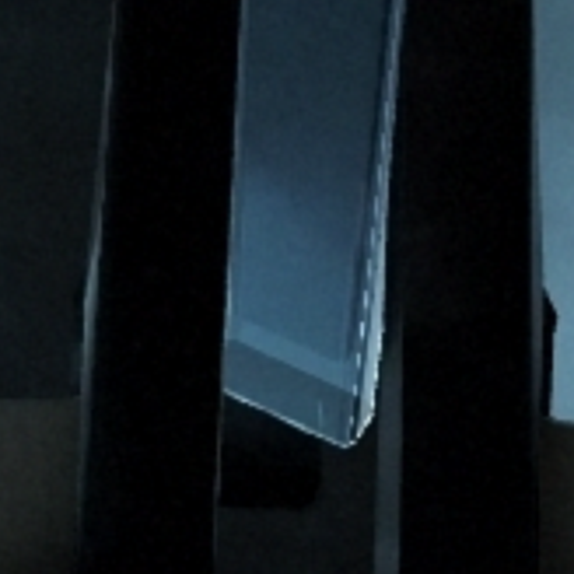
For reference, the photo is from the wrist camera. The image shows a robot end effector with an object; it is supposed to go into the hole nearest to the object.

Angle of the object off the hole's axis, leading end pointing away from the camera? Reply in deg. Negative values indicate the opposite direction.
-1
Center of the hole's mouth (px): (198, 447)
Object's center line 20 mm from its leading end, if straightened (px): (273, 218)
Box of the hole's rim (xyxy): [68, 387, 324, 509]
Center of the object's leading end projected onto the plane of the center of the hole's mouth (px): (290, 449)

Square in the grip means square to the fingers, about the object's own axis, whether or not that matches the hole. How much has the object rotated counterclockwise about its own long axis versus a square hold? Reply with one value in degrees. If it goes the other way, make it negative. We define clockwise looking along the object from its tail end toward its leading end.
-26
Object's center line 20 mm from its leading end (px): (301, 211)
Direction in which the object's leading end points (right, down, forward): [-0.03, 0.65, 0.76]
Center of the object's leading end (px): (286, 399)

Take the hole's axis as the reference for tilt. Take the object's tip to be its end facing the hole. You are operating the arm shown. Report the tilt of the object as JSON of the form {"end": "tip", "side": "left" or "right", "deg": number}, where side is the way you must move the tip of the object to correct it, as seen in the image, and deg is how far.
{"end": "tip", "side": "right", "deg": 5}

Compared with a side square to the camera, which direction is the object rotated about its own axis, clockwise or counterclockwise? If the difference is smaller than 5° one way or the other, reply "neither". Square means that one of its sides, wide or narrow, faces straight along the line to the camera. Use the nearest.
Clockwise

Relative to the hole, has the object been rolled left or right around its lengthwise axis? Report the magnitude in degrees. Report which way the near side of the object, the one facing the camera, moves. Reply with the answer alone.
Left, 25°

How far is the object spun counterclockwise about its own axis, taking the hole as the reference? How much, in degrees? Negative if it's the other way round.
-25
